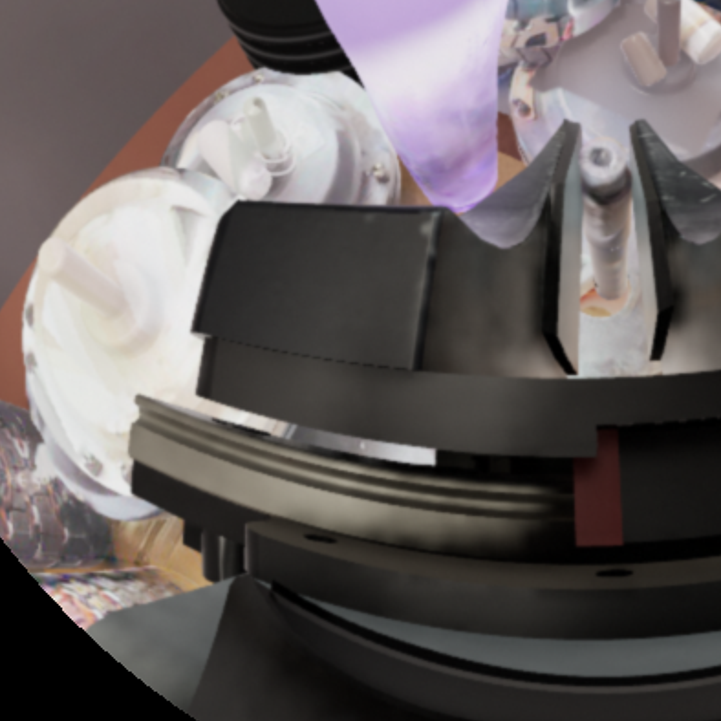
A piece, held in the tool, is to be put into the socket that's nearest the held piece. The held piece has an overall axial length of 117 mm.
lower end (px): (611, 285)
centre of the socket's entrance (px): (600, 288)
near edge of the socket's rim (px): (594, 317)
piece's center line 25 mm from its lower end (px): (609, 268)
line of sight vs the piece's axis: 16 degrees
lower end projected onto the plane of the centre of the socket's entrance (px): (610, 287)
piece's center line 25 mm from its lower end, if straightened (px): (614, 268)
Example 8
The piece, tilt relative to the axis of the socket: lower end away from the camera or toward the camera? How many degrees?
1 degree away
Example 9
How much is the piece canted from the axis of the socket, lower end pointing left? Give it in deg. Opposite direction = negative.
-4
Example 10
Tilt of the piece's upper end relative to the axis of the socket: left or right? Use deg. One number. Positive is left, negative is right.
4
